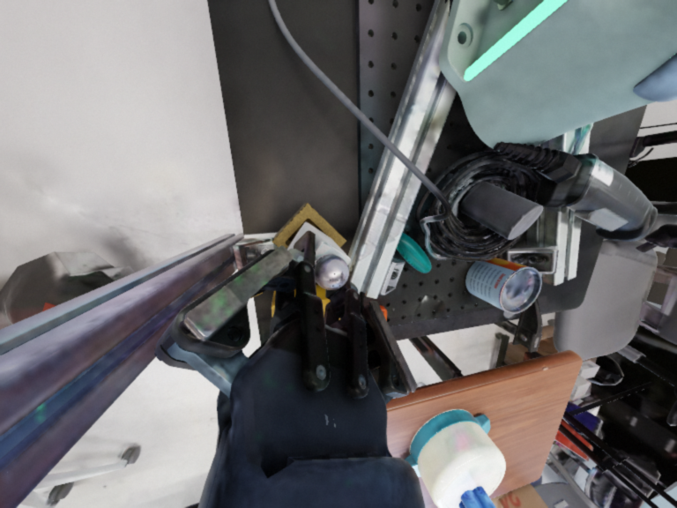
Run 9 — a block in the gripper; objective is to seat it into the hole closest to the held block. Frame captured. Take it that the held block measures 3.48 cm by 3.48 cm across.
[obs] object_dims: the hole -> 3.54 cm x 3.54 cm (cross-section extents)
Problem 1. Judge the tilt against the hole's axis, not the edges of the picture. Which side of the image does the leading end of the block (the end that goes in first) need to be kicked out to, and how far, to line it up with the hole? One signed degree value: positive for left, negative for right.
-8°
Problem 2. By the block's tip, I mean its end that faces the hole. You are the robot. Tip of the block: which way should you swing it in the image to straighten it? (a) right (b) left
a
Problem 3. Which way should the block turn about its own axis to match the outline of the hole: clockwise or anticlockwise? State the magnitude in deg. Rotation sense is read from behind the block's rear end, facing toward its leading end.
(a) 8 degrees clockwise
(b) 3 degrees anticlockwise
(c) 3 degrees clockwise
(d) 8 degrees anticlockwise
a
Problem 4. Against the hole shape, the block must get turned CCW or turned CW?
CW
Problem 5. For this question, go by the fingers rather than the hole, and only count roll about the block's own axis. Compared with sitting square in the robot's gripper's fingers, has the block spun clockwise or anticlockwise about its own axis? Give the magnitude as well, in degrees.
1 degree anticlockwise
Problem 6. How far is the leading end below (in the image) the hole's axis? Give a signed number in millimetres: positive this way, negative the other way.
1.0
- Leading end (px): [309, 244]
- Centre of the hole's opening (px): [309, 241]
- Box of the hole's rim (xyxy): [284, 217, 332, 264]
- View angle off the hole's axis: 12 degrees
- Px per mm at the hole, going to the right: 1.0
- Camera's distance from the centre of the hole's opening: 20.8 cm
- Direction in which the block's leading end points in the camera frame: [-0.35, -0.33, 0.87]
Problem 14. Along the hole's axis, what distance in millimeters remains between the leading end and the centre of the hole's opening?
Hard to tell from nearly end-on: roughly 0 to 16 mm. A look from the side would settle it.
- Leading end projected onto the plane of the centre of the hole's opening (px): [309, 242]
